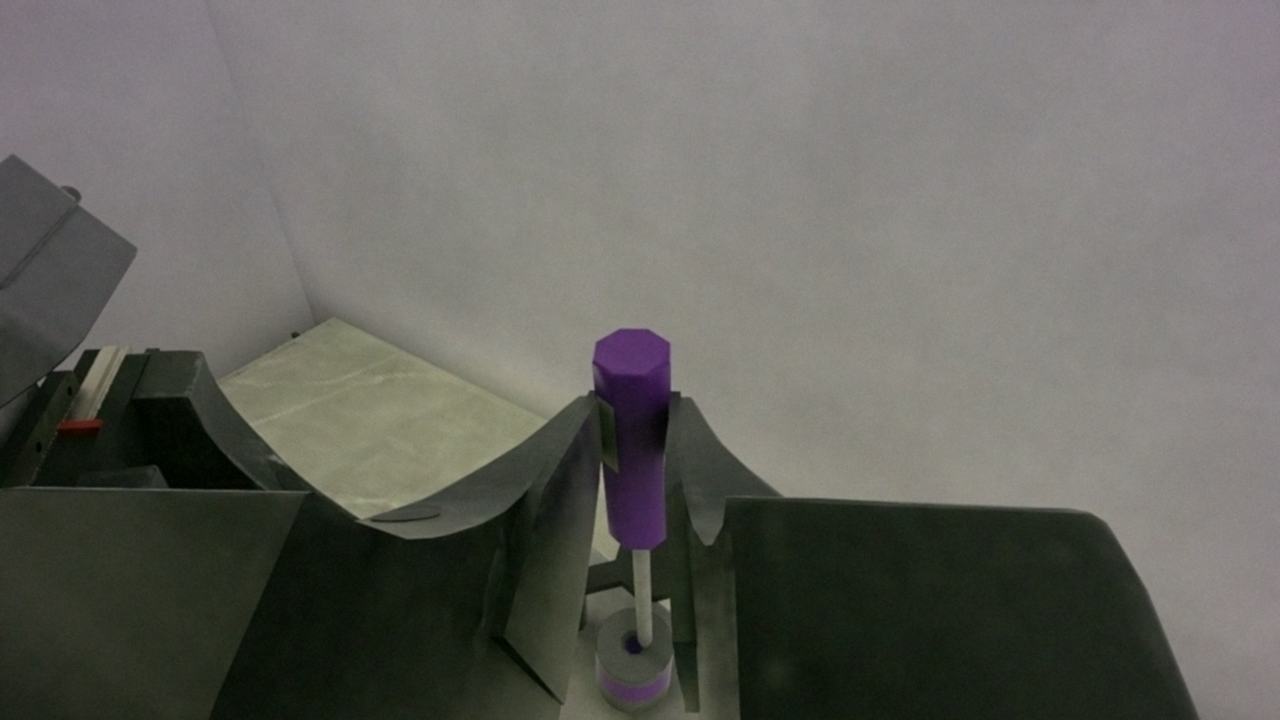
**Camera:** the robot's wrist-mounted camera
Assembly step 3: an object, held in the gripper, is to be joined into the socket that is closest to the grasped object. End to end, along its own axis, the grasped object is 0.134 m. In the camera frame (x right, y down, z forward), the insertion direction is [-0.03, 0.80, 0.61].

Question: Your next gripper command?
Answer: Swing the object's tail end 3° to the right and 3° away from the viewer, pivoting on its bottom. Shift the object 4 mm to the left and 2 mm away from the viewer. Then guide it straight in.

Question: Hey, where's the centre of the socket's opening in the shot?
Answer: [634, 642]

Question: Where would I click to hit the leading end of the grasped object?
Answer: [645, 644]

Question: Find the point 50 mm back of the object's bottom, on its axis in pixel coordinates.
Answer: [641, 565]

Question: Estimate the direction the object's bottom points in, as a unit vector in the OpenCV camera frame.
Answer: [0.03, 0.77, 0.64]

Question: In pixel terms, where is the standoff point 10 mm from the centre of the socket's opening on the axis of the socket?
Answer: [635, 627]

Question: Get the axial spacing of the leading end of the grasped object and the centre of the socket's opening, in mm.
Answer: 2 mm

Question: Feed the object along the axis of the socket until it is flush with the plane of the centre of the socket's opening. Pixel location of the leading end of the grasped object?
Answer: [644, 647]

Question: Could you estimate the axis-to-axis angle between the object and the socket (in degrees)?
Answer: 4°
